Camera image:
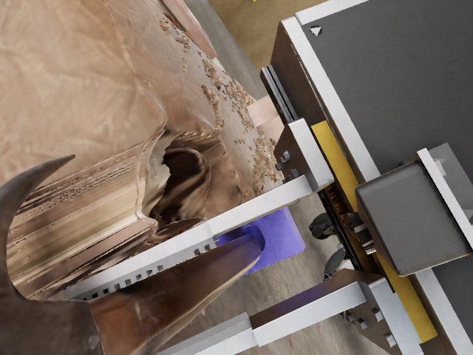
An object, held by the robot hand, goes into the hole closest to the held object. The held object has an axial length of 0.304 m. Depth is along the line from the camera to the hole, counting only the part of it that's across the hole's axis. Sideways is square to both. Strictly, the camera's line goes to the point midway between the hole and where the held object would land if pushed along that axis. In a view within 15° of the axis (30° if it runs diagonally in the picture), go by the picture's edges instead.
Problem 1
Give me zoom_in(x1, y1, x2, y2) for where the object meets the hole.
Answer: zoom_in(190, 190, 290, 290)
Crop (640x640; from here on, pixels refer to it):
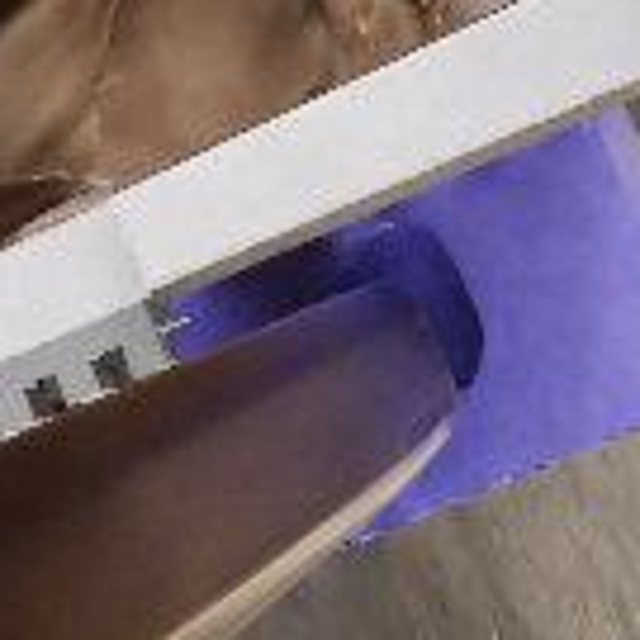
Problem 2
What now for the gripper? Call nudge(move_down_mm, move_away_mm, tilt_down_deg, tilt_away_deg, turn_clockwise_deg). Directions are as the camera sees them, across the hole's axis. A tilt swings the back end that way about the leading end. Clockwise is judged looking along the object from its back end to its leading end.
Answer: nudge(-6.7, -7.9, 0, 5, 0)
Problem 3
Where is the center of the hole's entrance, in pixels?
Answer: [407, 313]
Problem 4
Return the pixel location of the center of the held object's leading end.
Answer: [386, 371]
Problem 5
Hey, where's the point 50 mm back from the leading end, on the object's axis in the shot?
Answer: [318, 413]
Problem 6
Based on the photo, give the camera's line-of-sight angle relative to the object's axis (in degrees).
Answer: 13°
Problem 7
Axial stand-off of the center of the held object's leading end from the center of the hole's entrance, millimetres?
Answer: Unclear at this size: about 0 to 27 mm. A closer look would settle it.
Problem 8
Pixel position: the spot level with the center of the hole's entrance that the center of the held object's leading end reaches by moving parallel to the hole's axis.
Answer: [388, 370]
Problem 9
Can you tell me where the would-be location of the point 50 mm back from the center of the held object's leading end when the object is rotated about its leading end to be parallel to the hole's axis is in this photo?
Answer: [294, 429]
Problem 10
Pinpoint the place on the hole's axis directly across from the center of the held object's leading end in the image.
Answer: [405, 315]
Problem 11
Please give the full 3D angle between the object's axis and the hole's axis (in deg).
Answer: 5°
